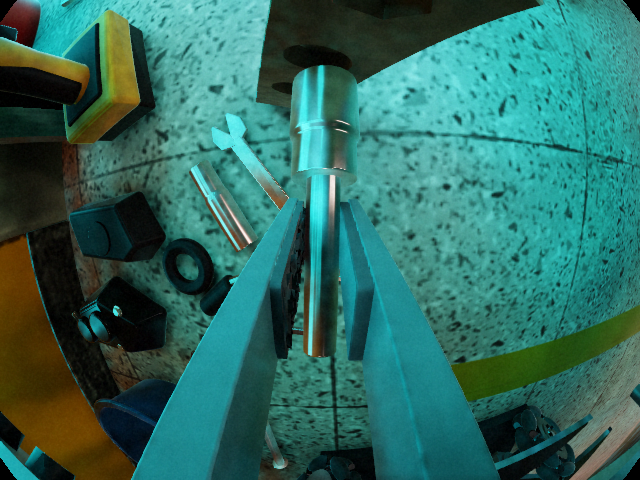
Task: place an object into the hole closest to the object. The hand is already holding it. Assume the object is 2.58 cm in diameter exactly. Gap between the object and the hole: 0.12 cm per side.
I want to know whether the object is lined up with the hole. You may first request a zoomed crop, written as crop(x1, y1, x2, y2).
crop(140, 0, 530, 390)
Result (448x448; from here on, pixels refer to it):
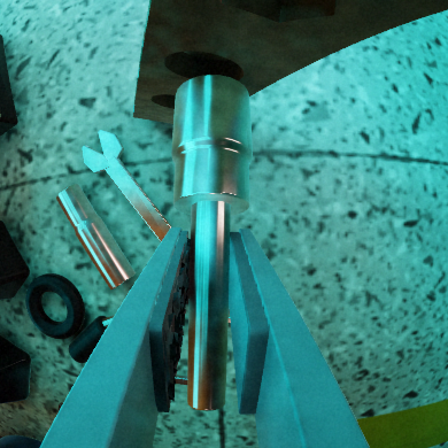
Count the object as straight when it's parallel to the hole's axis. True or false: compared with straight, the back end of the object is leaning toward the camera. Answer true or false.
true
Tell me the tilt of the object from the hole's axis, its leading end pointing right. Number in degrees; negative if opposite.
-7.3
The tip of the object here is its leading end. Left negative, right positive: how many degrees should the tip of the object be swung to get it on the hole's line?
7.3°
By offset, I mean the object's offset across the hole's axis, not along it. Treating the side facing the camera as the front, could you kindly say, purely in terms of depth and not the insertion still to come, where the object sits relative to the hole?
Behind it
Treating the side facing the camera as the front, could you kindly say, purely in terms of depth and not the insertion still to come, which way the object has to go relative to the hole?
Toward the front
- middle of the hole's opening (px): (203, 68)
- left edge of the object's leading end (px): (175, 94)
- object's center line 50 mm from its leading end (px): (211, 232)
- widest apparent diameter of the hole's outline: 81 px
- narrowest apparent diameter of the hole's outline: 29 px
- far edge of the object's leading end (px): (209, 117)
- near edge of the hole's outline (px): (206, 52)
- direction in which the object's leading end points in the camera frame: [0.01, -1.00, 0.09]
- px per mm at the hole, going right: 2.9
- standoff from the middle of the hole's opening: 9.8 mm
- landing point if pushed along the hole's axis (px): (217, 73)
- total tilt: 22.9°
